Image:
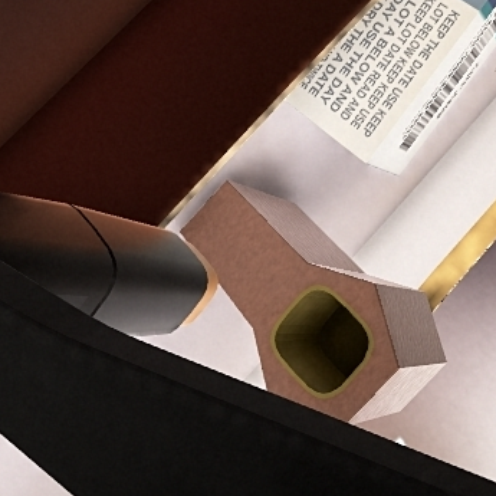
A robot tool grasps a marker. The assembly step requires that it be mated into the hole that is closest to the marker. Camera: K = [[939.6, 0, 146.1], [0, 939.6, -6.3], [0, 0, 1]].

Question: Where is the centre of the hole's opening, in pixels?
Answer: [320, 340]
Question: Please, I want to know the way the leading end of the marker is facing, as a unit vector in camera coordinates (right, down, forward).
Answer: [0.55, 0.29, 0.79]
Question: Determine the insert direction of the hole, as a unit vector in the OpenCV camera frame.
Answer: [0.47, 0.30, 0.83]
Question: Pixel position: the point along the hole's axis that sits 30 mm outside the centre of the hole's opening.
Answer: [276, 341]
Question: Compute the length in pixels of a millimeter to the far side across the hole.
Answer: 4.0
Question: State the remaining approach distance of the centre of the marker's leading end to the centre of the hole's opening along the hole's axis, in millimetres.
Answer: 101.0 mm
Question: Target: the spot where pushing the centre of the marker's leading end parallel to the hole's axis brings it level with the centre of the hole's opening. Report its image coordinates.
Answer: [368, 302]
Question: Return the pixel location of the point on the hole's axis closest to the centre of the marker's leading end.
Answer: [112, 343]
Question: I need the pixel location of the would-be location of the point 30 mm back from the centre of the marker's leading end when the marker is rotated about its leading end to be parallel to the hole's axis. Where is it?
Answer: [77, 271]
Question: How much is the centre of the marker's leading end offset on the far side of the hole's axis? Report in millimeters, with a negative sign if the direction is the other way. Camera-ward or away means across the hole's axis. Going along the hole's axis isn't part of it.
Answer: -11.8
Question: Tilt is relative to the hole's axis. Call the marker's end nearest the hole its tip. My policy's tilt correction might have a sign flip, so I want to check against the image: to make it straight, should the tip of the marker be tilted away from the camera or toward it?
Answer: The tip should be tilted away from the camera.
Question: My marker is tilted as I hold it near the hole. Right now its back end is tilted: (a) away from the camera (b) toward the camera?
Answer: a
